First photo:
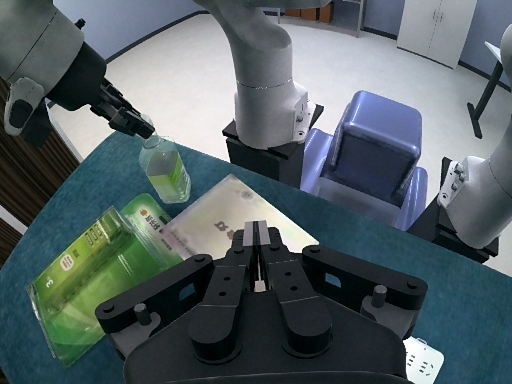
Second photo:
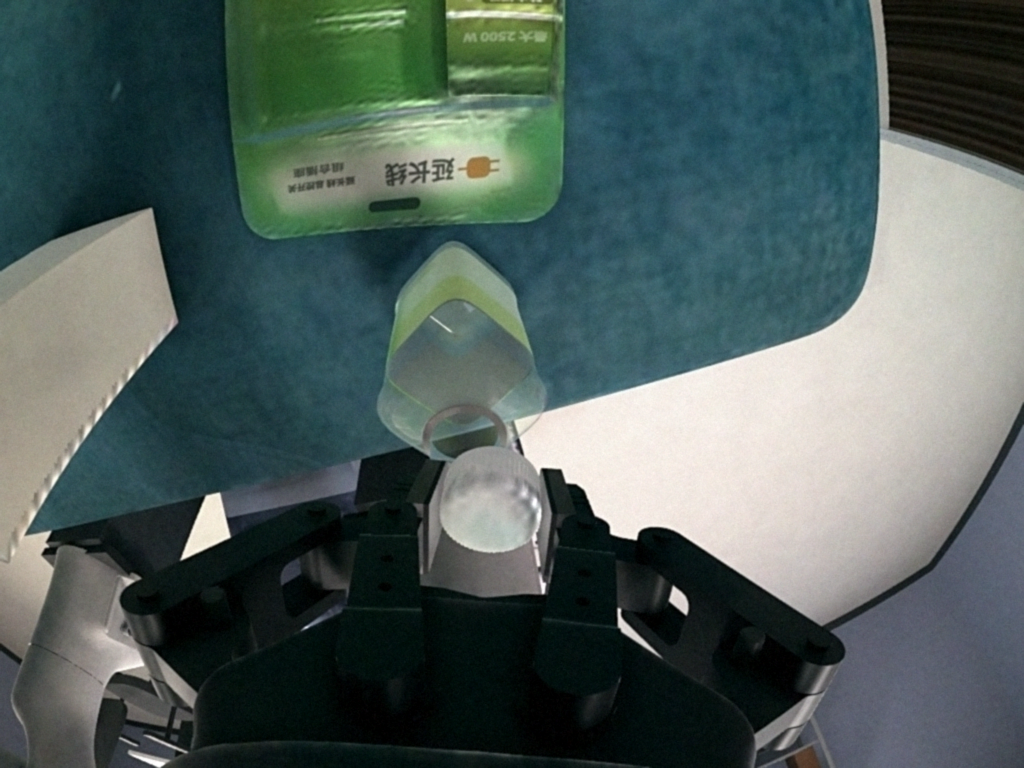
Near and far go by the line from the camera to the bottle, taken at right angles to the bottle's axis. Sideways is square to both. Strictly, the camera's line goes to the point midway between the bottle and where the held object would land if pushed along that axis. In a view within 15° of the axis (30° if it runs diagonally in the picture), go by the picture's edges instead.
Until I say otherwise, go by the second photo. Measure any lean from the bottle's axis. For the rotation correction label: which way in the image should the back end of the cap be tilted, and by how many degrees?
Right, 8°
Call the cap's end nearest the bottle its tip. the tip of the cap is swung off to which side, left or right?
right
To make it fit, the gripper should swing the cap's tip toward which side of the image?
Left
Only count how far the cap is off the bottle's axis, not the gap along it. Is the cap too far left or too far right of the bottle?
right
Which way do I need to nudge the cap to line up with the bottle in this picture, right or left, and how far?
Left, 8.1 mm
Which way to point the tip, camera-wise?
Toward the camera.
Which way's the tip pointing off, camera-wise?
Away from the camera.
